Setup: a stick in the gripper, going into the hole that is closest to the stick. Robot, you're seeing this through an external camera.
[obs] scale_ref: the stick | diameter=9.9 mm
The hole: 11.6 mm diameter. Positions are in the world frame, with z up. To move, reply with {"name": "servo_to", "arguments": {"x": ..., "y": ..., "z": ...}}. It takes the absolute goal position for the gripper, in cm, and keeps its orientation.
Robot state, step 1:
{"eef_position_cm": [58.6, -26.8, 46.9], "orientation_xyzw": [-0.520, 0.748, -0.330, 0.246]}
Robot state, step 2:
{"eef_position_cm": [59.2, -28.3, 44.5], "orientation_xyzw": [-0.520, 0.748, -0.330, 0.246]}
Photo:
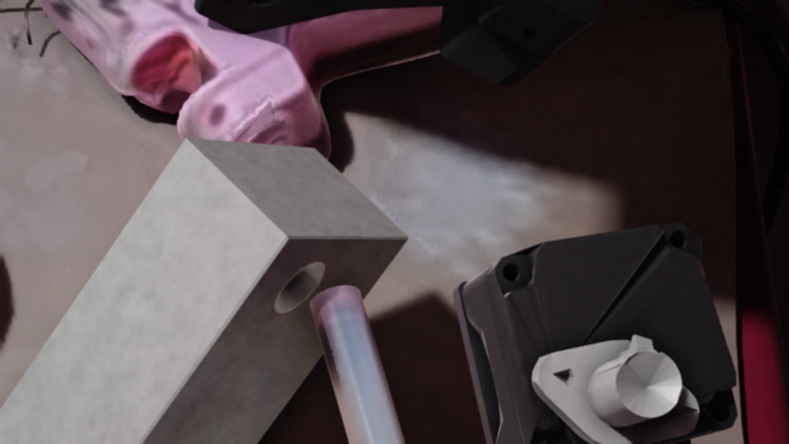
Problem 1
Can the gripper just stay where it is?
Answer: {"name": "servo_to", "arguments": {"x": 59.2, "y": -28.3, "z": 44.5}}
